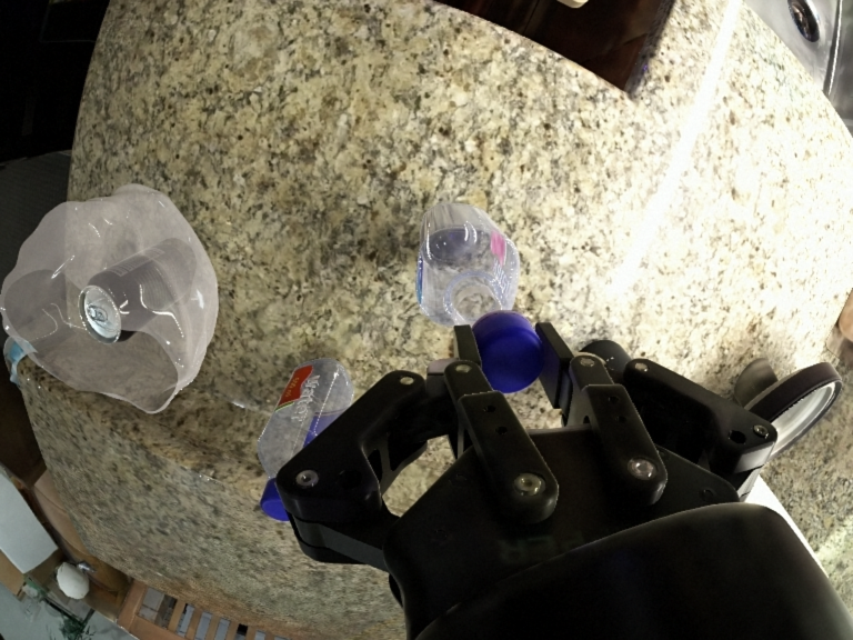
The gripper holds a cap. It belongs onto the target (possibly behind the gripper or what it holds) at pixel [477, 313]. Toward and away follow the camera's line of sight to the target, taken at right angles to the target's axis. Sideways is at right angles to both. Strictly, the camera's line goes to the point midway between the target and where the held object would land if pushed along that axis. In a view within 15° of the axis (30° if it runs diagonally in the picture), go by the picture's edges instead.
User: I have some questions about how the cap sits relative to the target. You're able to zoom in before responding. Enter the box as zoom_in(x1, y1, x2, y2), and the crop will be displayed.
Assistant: zoom_in(430, 260, 560, 390)
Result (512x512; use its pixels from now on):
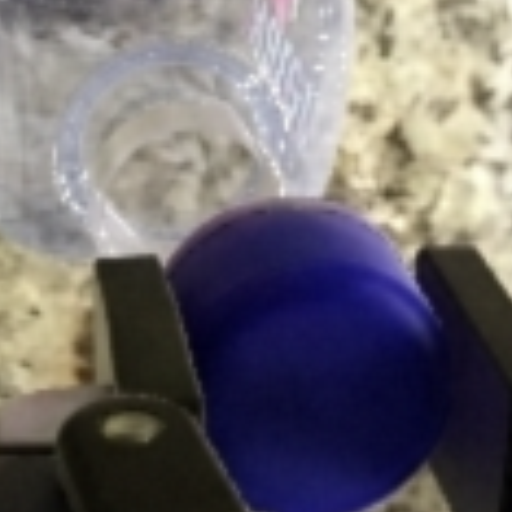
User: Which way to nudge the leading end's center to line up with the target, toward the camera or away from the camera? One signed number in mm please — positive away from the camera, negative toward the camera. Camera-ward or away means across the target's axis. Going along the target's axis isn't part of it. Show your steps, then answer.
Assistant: Leading end at x=280, y=323, target at x=189, y=211
Gap along the axis ≈ 23.5 mm
Pushed straight on, it lands at x=248, y=236
Its miss has a component of 42.5 px away from the camera
Scale that way ≈ 7.16 px/mm
Offset = 42.5 / 7.16 = 5.9 mm
Final answer: -5.9
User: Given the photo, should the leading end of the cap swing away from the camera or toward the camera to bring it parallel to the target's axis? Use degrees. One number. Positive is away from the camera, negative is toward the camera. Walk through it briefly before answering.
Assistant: Leading end at x=280, y=323
20 mm back along its center line: x=314, y=402
If it were straight, that would be at x=314, y=416
The difference has a component of 12.3 px toward the camera
At about 8.2 px/mm, that's 12.3 / 8.2 = 1.5 mm
Its tail end leans asin(1.5 / 20) = 4° that way, so its leading end points away from the camera
Final answer: -4
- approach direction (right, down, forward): [0.00, -0.42, 0.91]
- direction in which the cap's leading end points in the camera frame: [0.00, -0.35, 0.94]
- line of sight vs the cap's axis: 26 degrees
